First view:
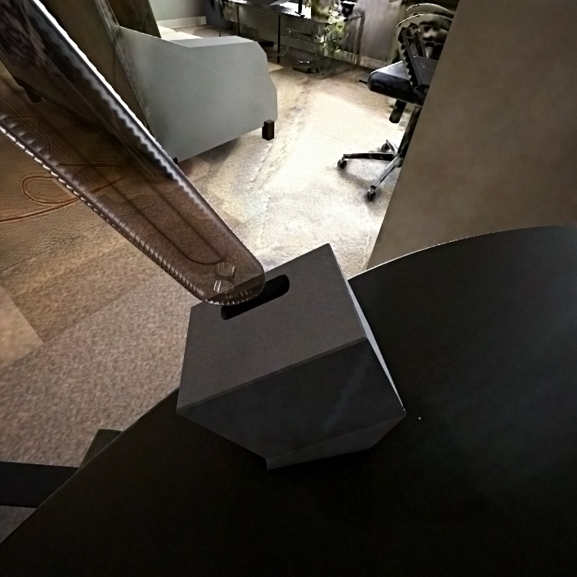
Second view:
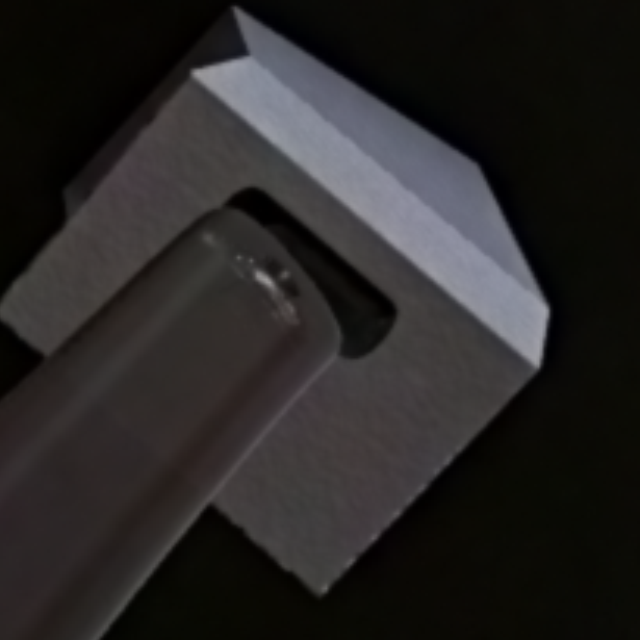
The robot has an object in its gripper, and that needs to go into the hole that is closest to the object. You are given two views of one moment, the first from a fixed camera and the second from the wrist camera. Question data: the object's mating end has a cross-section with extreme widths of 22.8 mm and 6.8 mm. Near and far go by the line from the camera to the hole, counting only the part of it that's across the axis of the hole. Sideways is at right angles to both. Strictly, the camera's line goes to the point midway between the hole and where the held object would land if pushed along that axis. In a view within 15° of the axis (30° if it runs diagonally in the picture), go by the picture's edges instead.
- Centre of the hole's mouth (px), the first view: (254, 297)
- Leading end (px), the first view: (244, 296)
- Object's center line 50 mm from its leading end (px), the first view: (105, 158)
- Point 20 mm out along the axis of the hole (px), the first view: (217, 253)
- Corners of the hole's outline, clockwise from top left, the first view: (221, 302), (287, 271), (291, 291), (220, 323)
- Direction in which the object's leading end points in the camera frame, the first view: [0.42, 0.54, 0.73]
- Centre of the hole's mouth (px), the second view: (301, 273)
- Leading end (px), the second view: (279, 276)
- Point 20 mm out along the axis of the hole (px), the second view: (279, 295)
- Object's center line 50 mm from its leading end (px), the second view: (180, 376)
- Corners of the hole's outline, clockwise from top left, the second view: (247, 176), (408, 313), (355, 370), (197, 234)
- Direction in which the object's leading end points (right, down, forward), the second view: [0.38, -0.28, 0.88]
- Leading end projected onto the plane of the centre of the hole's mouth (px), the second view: (282, 273)
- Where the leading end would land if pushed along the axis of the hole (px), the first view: (249, 302)
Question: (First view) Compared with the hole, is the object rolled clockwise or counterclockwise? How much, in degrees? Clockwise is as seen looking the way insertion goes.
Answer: Clockwise, 9°
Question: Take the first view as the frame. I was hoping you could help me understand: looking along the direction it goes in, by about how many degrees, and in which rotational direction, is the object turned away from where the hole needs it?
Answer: 9° clockwise
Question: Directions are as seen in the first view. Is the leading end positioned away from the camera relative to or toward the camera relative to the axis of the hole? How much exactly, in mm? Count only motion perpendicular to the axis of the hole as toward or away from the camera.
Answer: Toward, 0.6 mm
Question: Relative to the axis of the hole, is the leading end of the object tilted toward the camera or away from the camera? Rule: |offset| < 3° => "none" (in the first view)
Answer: Away
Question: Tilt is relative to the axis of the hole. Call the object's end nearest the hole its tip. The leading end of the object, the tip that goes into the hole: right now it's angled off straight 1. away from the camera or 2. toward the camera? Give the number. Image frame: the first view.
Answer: 1
